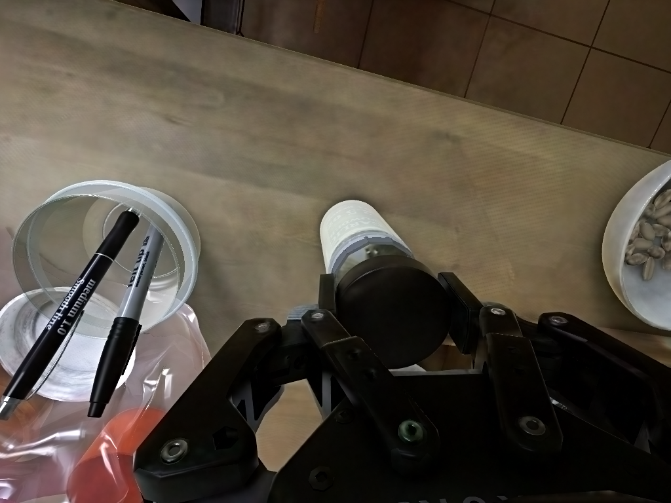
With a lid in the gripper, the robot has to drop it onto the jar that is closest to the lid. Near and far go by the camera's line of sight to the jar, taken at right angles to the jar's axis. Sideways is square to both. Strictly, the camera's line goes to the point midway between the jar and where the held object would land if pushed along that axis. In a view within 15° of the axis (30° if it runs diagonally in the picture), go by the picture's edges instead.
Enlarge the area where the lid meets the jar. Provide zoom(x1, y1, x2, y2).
zoom(270, 210, 460, 400)
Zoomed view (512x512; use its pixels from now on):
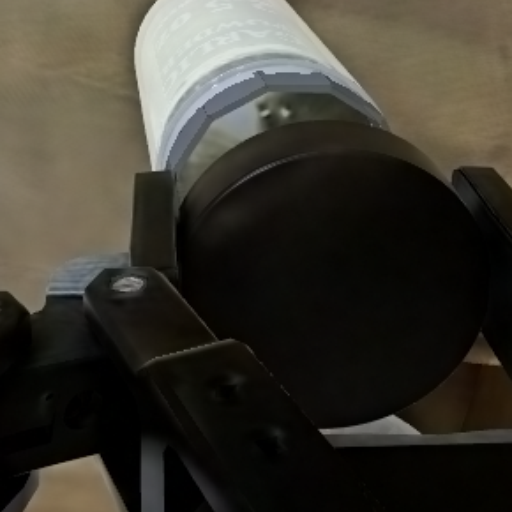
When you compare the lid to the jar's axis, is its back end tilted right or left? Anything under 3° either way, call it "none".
left
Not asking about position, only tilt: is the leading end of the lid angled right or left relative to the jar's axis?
right
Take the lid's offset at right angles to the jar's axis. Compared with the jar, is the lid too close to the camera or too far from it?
Too far
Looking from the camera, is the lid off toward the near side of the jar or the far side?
Far side
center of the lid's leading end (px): (318, 257)
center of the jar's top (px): (290, 200)
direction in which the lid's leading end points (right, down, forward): [-0.04, -0.34, 0.94]
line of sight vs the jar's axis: 27°
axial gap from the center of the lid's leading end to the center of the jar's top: 15.6 mm
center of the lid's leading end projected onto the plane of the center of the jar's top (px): (297, 220)
